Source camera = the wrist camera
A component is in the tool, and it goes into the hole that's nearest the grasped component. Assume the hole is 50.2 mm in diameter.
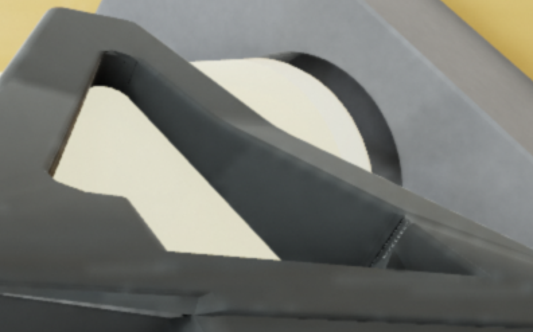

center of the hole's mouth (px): (291, 173)
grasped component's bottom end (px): (273, 179)
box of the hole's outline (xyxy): [199, 51, 402, 292]
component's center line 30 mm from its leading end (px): (163, 212)
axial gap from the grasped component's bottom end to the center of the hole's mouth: 9.8 mm
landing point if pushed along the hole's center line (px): (302, 170)

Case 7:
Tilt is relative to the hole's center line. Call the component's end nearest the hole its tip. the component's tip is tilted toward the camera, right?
yes

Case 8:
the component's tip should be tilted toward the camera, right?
no

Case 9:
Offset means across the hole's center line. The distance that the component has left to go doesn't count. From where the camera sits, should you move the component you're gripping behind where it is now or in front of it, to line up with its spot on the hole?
Behind
